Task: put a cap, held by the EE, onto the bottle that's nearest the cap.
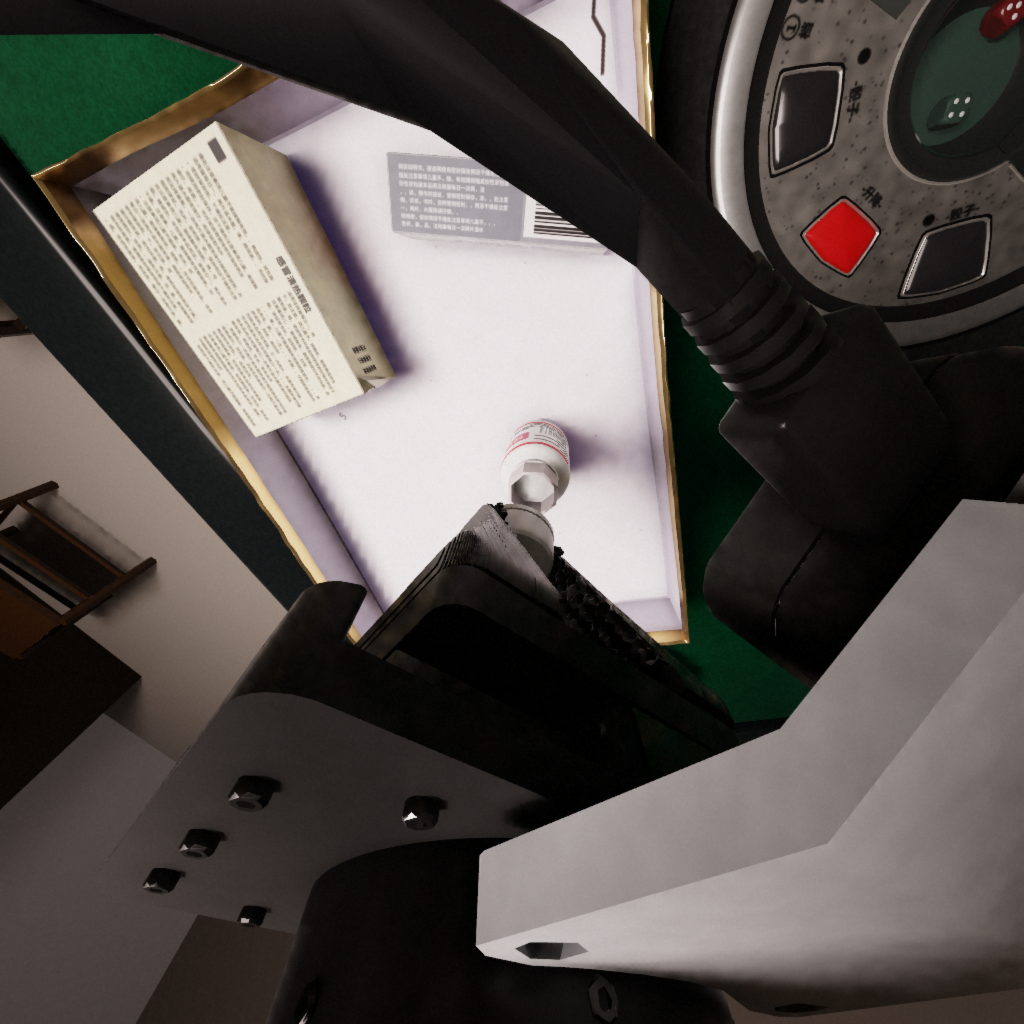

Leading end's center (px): (514, 535)
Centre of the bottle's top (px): (532, 494)
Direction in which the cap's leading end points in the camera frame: [0.08, -0.58, 0.81]
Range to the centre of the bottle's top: 17.6 cm
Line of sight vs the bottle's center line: 28 deg
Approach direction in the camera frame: [0.10, -0.51, 0.85]
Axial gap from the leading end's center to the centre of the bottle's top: 38.0 mm
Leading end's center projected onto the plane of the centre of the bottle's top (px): (522, 489)
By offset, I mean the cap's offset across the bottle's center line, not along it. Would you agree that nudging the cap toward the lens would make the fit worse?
Yes
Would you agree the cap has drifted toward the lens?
Yes
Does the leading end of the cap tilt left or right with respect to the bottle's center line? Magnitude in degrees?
2 deg left
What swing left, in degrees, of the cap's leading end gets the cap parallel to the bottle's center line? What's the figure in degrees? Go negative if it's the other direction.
-2
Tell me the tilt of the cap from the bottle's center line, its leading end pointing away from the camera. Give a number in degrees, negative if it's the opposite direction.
-5
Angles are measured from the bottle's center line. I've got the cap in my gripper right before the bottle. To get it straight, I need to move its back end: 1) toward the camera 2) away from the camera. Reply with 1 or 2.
1
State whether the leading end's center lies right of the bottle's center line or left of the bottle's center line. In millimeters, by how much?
5.0 mm left
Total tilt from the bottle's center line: 5 deg
